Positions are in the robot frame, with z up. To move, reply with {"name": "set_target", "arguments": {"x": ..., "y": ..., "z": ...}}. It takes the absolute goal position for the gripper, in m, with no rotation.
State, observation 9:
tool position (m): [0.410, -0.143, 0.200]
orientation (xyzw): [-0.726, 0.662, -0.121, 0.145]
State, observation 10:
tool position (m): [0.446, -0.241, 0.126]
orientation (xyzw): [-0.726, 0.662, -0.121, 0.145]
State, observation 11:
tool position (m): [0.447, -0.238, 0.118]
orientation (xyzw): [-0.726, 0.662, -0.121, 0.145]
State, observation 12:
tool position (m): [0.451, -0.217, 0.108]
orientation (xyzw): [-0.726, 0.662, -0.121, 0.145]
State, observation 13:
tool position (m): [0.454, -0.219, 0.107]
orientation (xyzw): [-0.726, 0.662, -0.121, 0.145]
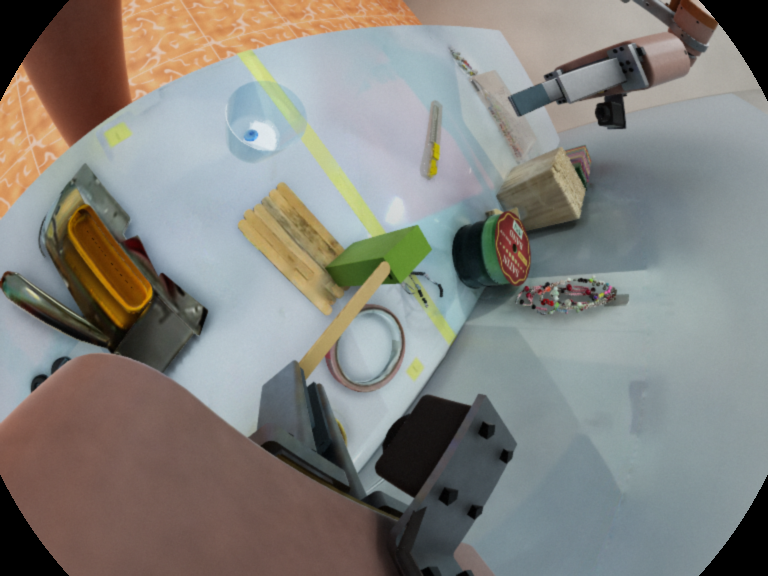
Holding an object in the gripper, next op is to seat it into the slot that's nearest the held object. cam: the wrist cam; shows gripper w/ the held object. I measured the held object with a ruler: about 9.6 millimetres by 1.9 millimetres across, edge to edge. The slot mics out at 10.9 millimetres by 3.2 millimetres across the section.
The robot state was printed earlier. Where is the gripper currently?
[0.454, -0.219, 0.107]
